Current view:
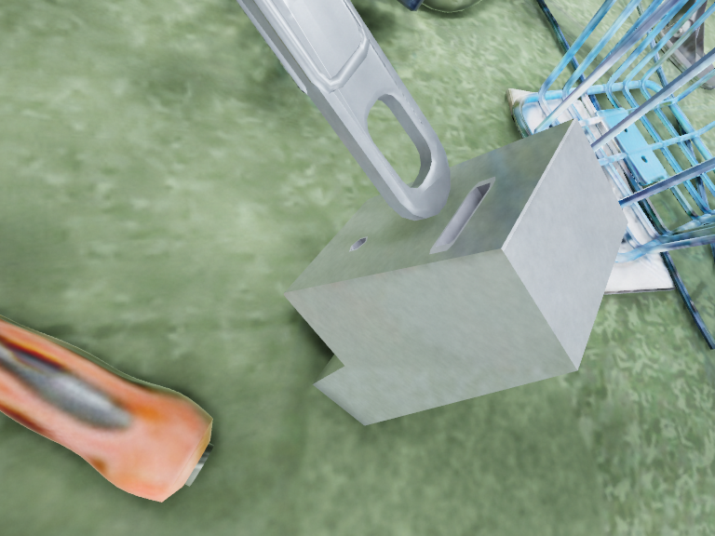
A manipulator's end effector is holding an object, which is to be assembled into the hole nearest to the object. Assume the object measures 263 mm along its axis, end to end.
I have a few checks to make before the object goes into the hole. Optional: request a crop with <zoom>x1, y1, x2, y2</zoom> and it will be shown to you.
<zoom>200, 0, 590, 390</zoom>
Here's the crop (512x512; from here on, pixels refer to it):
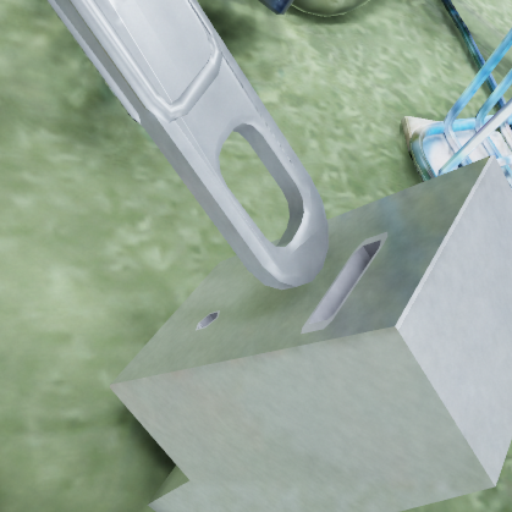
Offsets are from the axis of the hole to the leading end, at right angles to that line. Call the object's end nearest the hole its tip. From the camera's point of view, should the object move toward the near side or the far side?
Toward the near side.
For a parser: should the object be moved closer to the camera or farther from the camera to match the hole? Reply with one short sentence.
It should be moved closer to the camera.
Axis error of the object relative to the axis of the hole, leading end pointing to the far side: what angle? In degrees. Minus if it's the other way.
8.0
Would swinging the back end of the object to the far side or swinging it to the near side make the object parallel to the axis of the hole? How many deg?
8.0° to the far side
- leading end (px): (314, 270)
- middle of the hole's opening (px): (346, 279)
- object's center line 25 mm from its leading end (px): (242, 164)
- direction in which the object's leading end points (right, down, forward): [0.58, 0.67, 0.46]
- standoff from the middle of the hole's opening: 4.2 mm
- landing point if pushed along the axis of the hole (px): (325, 288)
